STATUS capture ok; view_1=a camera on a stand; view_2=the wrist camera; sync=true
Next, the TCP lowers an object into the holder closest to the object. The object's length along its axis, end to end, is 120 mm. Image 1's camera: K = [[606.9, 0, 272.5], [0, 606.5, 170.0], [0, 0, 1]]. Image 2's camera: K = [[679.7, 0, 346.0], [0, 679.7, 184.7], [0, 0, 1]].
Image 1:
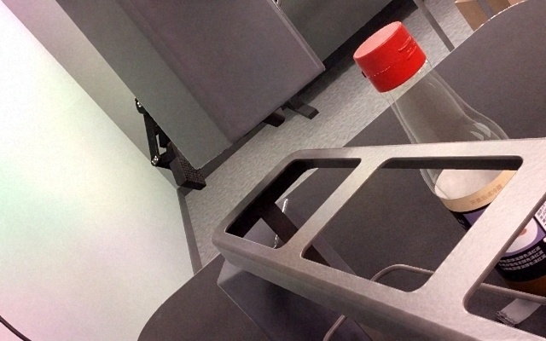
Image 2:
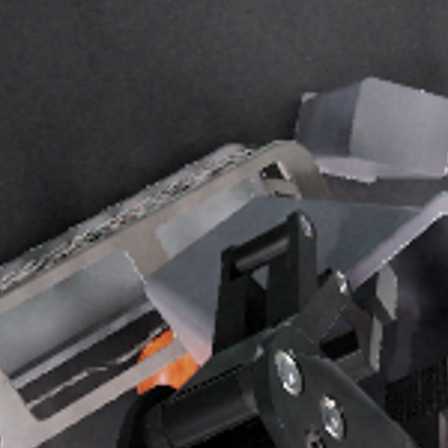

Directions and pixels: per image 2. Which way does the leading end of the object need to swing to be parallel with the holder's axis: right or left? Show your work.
Leading end at (234,279)
50 mm back along its center line: (286,302)
If it were straight, that would be at (257,304)
The difference has a component of 29.7 px right
At about 3.16 px/mm, that's 29.7 / 3.16 = 9.4 mm
Its tail end leans asin(9.4 / 50) = 11° that way, so its leading end points left
Answer: right
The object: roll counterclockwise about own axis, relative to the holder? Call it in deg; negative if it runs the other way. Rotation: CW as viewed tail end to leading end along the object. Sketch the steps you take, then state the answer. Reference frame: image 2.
Across its leading end, its midline runs from (171,329) to (293,233)
Matched to the holder, that would run from (167,323) to (296,239)
So it's rolled about 5° counterclockwise
Answer: 5
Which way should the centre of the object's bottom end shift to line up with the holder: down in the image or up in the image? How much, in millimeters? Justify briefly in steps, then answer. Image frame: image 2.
Leading end at (234,279), holder at (244,238)
Gap along the axis ≈ 33.1 mm
Pushed straight in, it lands at (223,267)
Its miss has a component of 27.7 px down in the image
Scale that way ≈ 2.33 px/mm
Offset = 27.7 / 2.33 = 11.9 mm
Answer: up, 11.9 mm
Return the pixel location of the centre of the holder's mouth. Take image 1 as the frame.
(287,198)
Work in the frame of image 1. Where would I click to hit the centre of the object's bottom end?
(256,123)
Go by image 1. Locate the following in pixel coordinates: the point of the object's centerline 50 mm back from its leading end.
(168,12)
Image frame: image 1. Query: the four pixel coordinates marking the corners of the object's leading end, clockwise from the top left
(193,172), (270,109), (332,64), (238,142)
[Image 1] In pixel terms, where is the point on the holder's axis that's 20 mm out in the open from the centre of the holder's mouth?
(254,161)
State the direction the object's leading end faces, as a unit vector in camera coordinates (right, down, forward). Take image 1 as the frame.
[0.62, 0.78, 0.10]
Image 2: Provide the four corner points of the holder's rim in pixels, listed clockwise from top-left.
(151,229), (280,157), (329,247), (206,322)
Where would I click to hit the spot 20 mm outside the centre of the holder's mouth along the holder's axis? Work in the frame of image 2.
(251,243)
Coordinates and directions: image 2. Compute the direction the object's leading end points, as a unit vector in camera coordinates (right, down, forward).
[-0.47, -0.03, 0.88]
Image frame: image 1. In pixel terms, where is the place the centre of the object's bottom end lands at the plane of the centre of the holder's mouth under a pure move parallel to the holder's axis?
(313,188)
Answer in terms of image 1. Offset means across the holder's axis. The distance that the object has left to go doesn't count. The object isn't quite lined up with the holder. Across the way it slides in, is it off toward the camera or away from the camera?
toward
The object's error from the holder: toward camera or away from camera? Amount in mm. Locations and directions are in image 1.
Toward camera, 10.9 mm.
